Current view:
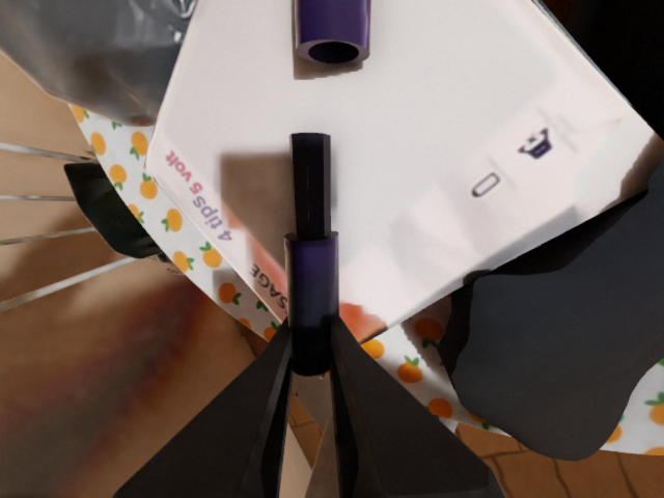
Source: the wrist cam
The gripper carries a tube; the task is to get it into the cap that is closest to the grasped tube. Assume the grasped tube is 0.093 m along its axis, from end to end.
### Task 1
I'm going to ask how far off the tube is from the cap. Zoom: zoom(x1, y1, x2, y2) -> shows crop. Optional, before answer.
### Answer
zoom(150, 0, 440, 290)
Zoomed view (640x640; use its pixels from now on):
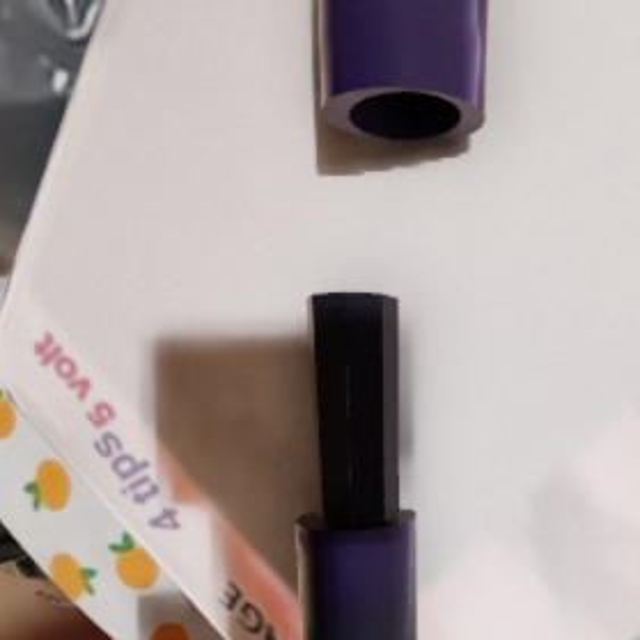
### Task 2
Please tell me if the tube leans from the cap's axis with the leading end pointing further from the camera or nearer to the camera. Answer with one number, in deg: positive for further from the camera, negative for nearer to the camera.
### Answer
2
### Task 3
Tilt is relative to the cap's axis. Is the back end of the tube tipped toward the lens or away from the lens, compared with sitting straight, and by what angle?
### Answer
Toward the lens, 2°
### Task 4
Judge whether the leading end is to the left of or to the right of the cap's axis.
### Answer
left
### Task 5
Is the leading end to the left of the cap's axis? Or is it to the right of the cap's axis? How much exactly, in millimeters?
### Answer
7.7 mm left
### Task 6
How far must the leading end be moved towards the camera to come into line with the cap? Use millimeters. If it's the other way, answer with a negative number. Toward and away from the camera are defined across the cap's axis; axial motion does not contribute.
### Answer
3.9
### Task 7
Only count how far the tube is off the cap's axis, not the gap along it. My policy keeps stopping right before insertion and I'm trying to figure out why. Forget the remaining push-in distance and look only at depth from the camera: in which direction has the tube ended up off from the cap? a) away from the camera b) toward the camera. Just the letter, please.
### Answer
a
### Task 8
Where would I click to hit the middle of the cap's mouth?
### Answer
(404, 117)
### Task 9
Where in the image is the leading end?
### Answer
(352, 298)
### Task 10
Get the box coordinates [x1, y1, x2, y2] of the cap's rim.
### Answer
[348, 90, 461, 139]
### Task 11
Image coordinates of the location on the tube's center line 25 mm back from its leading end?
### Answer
(356, 465)
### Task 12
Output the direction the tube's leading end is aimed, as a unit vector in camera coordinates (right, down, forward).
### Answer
[0.00, -0.95, -0.31]
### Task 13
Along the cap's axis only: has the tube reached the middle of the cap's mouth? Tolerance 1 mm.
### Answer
no
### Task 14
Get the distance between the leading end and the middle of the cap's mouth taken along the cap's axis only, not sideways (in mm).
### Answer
20.9
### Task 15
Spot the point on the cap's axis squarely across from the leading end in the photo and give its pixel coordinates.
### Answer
(404, 295)
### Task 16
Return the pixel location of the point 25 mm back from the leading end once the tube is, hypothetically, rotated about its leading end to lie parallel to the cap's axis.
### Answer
(356, 464)
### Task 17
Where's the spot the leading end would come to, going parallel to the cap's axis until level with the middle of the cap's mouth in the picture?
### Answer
(347, 128)
